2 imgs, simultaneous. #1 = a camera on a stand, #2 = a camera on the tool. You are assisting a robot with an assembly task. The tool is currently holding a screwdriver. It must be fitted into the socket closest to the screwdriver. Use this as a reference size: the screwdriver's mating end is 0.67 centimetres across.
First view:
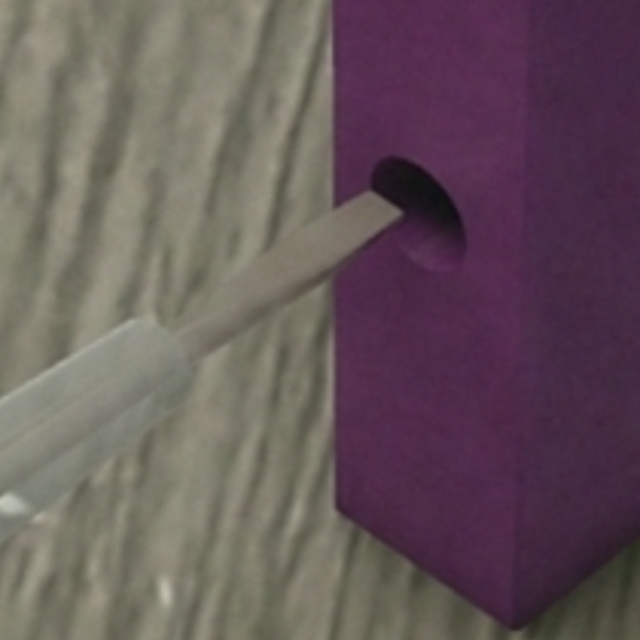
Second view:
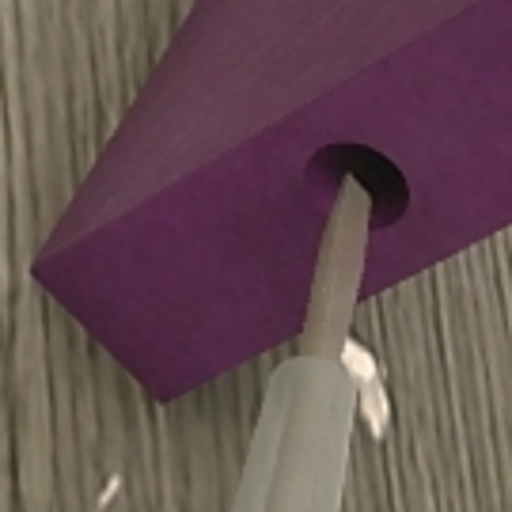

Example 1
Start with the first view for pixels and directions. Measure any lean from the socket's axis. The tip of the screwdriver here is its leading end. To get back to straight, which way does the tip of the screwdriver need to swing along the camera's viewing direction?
Toward the camera

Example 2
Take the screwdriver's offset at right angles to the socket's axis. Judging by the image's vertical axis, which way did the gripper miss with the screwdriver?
Up

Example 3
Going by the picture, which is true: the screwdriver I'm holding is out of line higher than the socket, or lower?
higher

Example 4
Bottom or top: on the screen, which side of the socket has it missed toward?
top

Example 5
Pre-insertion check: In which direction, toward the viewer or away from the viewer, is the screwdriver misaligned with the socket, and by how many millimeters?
Toward the viewer, 1 mm

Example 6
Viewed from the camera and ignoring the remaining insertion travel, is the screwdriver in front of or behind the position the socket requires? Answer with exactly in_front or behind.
in_front

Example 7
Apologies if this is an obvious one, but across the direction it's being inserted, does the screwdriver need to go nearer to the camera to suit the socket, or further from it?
further
